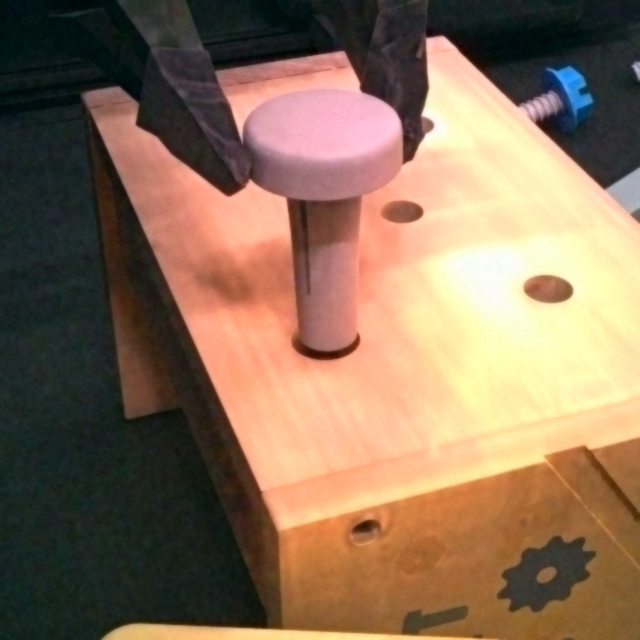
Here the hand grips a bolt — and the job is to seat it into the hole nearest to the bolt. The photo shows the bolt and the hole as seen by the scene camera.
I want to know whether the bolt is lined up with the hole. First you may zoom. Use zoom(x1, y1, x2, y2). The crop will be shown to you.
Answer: zoom(190, 130, 470, 410)
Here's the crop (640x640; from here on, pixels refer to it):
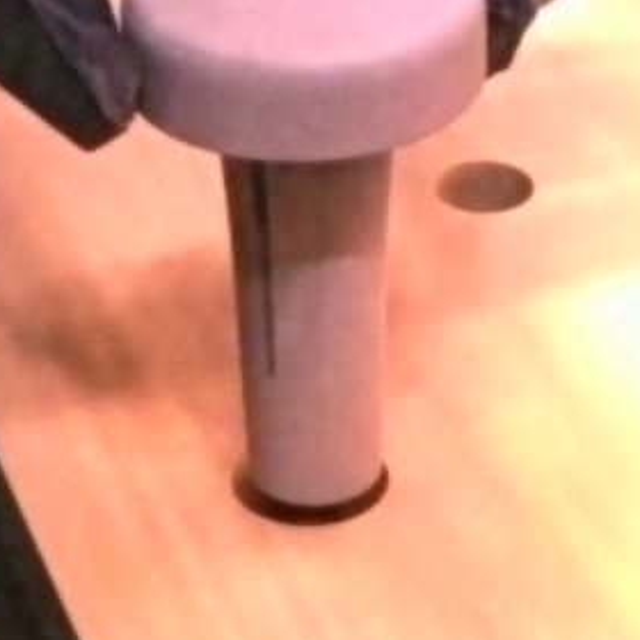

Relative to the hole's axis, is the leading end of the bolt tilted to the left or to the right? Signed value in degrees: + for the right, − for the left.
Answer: +1

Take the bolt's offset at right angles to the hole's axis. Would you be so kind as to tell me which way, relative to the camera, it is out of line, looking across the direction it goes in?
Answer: Toward the camera

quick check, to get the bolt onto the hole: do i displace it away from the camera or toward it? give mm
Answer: away from the camera, 1.6 mm
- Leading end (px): (315, 468)
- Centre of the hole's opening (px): (309, 477)
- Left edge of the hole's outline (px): (229, 478)
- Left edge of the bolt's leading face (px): (248, 469)
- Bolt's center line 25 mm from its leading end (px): (309, 261)
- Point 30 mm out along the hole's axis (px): (306, 231)
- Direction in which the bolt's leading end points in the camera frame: [0.03, 0.81, 0.58]
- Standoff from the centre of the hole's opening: 0.0023 m
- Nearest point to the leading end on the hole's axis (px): (309, 459)
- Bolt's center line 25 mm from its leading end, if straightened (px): (313, 262)
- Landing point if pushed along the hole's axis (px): (315, 486)
